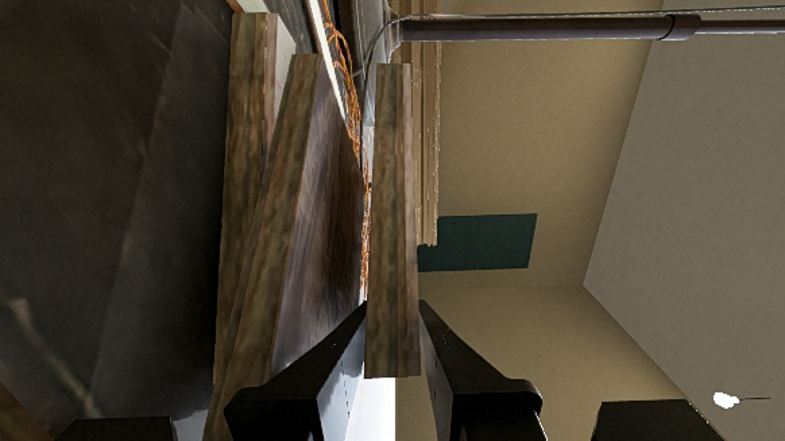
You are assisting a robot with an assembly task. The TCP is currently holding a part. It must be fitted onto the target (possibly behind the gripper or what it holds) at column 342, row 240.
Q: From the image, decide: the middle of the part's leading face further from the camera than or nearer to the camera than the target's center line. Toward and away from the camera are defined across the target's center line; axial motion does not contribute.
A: further
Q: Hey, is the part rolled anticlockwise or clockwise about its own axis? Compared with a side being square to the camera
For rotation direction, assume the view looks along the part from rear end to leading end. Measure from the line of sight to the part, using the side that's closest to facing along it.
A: clockwise
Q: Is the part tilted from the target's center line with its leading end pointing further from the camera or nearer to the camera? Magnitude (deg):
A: nearer, 0.6 degrees
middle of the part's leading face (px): [383, 226]
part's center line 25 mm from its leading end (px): [409, 225]
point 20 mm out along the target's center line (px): [366, 239]
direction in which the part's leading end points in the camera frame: [-1.00, 0.01, -0.03]
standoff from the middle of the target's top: 32.2 mm
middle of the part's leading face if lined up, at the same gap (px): [380, 239]
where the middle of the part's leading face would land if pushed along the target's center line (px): [349, 227]
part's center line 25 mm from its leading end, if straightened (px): [409, 225]
